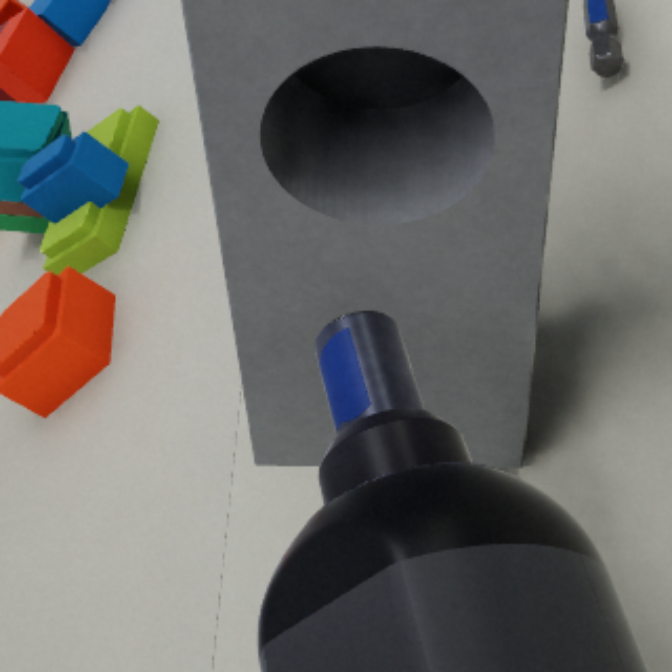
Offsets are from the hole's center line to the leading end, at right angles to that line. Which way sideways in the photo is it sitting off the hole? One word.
left
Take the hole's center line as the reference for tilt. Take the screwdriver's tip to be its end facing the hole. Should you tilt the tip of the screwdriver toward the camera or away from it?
away
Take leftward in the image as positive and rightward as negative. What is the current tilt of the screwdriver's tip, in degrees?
14°
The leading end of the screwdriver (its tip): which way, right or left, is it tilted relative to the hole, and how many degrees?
Left, 14°
